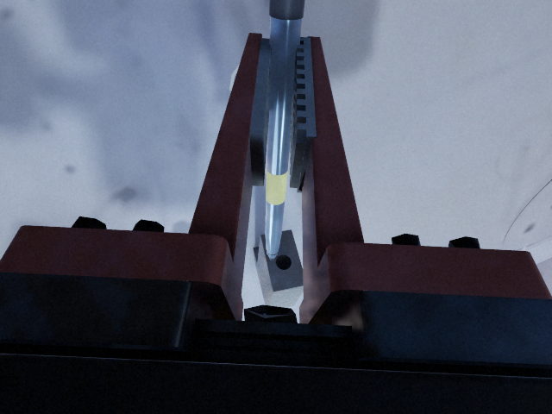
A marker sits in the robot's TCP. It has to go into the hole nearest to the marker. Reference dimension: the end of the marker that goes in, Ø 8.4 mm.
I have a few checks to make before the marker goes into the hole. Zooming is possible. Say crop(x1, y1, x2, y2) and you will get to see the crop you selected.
crop(220, 200, 320, 300)
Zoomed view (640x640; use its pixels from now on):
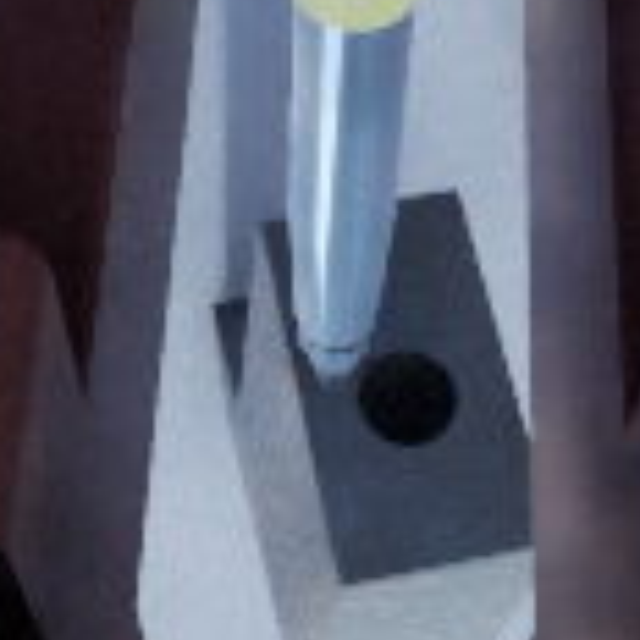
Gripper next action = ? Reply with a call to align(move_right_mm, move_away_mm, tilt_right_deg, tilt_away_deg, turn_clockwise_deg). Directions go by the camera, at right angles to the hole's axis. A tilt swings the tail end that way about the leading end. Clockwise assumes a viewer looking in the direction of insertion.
align(7.2, 4.6, 6, -10, 0)
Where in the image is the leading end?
[332, 379]
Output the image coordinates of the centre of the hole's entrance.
[407, 397]
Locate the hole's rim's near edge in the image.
[394, 444]
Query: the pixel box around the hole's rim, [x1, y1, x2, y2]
[357, 349, 457, 446]
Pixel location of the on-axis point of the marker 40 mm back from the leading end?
[349, 92]
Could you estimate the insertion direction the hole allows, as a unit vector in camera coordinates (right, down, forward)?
[-0.09, 0.52, 0.85]
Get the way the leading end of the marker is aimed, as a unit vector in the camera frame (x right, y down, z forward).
[-0.04, 0.68, 0.74]
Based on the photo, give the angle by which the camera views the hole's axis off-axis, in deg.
21 degrees
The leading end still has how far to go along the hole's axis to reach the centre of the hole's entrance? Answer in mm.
10.7 mm
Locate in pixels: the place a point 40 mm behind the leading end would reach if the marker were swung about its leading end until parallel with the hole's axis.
[377, 179]
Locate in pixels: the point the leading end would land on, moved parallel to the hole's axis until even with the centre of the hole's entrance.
[323, 419]
